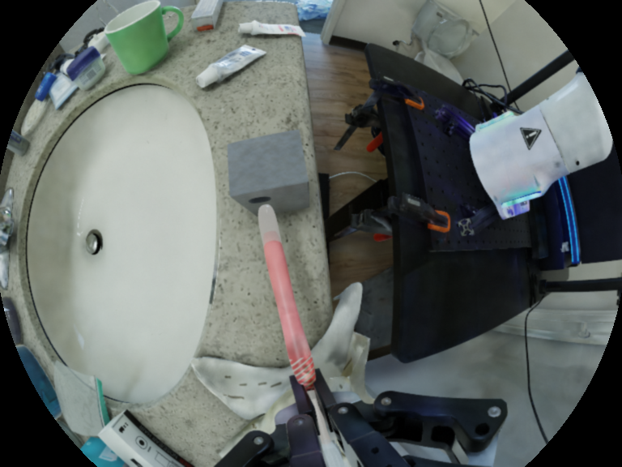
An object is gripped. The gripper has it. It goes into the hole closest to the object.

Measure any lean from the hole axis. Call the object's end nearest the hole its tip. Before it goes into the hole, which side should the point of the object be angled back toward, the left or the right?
It should be angled back toward the right.

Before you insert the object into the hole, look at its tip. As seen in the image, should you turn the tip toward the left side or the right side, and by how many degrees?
The right side, 3 degrees

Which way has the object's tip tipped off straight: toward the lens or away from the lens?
Away from the lens, by 15°.

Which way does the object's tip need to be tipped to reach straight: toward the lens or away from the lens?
Toward the lens, by 15°.

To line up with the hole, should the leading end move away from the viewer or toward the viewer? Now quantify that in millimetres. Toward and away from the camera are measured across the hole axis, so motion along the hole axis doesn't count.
Hard to tell from this view: probably between 6.0 mm toward and 4.0 mm away. A closer look or another angle would help.

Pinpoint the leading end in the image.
(264, 205)

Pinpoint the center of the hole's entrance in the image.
(259, 200)

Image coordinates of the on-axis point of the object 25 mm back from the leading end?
(271, 240)

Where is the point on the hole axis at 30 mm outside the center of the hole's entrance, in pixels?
(265, 245)

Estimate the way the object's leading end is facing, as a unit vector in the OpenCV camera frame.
[-0.25, -0.90, 0.34]

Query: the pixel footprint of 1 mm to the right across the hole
1.5

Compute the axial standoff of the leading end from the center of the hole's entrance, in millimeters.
4.2

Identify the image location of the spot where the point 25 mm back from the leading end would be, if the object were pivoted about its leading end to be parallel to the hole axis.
(270, 243)

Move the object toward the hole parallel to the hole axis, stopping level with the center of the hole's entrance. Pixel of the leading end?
(264, 200)
